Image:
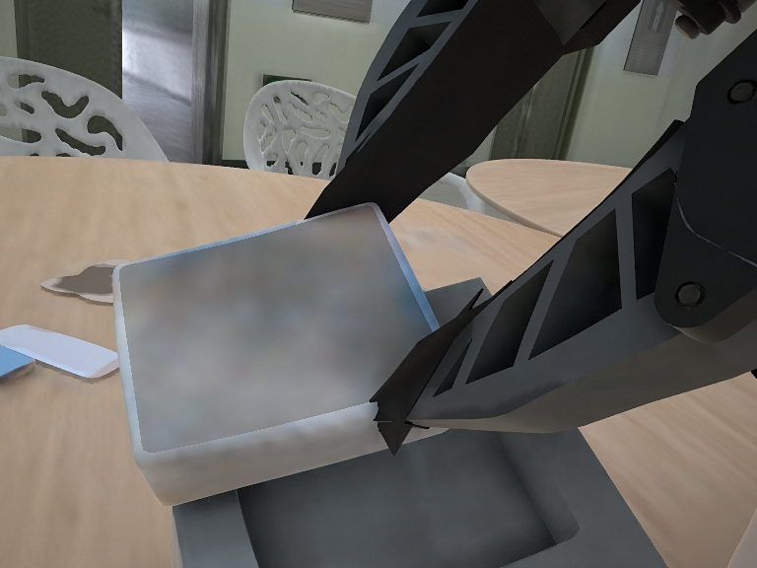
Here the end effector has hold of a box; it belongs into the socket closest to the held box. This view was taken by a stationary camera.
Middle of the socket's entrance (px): [390, 468]
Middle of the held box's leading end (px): [285, 376]
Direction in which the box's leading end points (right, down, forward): [0.02, 0.68, 0.73]
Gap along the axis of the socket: 5.3 mm
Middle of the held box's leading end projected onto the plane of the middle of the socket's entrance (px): [286, 388]
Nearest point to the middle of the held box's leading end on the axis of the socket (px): [392, 457]
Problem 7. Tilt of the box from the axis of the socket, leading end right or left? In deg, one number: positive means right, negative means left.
+5
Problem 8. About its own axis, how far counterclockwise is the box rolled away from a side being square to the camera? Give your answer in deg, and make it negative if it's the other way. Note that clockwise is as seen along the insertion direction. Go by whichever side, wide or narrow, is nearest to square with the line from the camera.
+1
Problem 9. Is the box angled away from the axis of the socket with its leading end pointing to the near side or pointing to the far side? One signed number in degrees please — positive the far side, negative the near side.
-2
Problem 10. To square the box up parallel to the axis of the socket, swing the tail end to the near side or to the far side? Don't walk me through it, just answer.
Near side
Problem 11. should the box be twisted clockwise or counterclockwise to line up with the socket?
counterclockwise
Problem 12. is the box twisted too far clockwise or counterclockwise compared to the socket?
clockwise
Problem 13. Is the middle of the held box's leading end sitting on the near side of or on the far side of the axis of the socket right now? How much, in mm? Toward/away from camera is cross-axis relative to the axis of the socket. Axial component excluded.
19.6 mm to the far side
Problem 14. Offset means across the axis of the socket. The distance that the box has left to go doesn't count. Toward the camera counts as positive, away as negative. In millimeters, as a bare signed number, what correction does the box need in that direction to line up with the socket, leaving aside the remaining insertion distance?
19.6
